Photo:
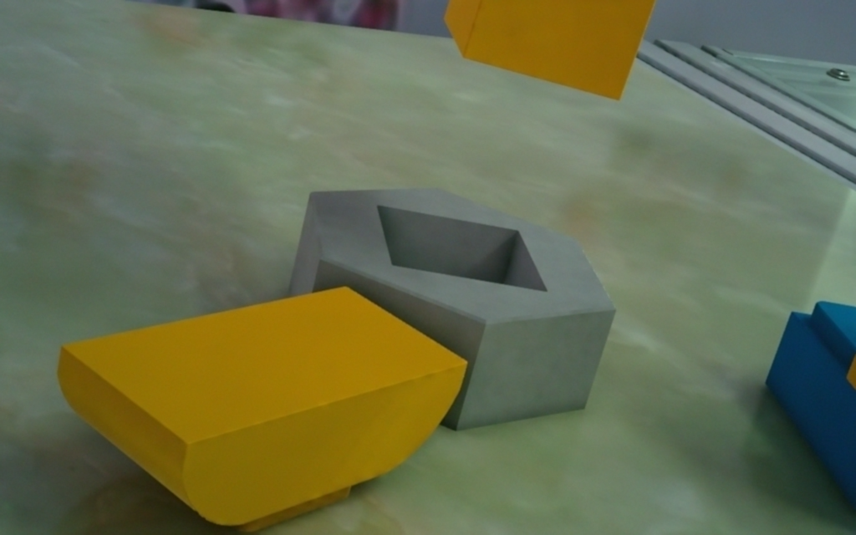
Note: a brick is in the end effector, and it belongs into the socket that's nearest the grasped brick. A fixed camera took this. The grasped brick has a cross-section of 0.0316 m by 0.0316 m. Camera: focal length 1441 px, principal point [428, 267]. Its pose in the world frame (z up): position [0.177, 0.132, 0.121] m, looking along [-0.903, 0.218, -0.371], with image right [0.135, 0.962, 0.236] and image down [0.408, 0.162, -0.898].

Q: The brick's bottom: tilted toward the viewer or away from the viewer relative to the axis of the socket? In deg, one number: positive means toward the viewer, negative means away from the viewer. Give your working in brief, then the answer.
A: Bottom at [528, 58]
10 mm back along its center line: [544, 10]
If it were straight, that would be at [541, 9]
The difference has a component of 0.3 px away from the viewer
At about 0.98 px/mm, that's 0.3 / 0.98 = 0.3 mm
Its top leans asin(0.3 / 10) = 2° that way, so its bottom points toward the viewer
=> 2
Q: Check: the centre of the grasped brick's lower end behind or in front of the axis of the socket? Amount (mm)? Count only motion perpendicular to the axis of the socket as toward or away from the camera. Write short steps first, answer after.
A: Bottom at [528, 58], socket at [459, 246]
Gap along the axis ≈ 43.8 mm
Pushed straight in, it lands at [473, 258]
Its miss has a component of 7.4 px toward the viewer
Scale that way ≈ 1.69 px/mm
Offset = 7.4 / 1.69 = 4.4 mm
=> 4.4 mm in front
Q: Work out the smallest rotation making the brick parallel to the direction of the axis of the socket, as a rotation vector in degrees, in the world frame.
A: [3, 1, 0]
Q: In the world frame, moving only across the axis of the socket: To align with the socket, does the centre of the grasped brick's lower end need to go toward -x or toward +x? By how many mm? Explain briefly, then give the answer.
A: Move to the right ≈ -3.6 mm, along [0.26, 0.97, 0.00]
Move away from the viewer ≈ 4.4 mm, along [-0.97, 0.26, 0.00]
x: -3.6 × 0.26 + 4.4 × -0.97 = -5.2 mm
=> 5.2 mm -x
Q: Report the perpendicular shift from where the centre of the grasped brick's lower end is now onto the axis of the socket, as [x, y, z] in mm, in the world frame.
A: [-5.2, -2.3, 0.0]
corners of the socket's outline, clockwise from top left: [376, 204], [518, 230], [548, 292], [391, 265]
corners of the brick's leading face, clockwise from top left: [443, 19], [586, 59], [620, 101], [462, 57]
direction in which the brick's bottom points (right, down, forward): [-0.29, 0.89, 0.34]
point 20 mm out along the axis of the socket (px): [482, 159]
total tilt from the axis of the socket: 3 degrees
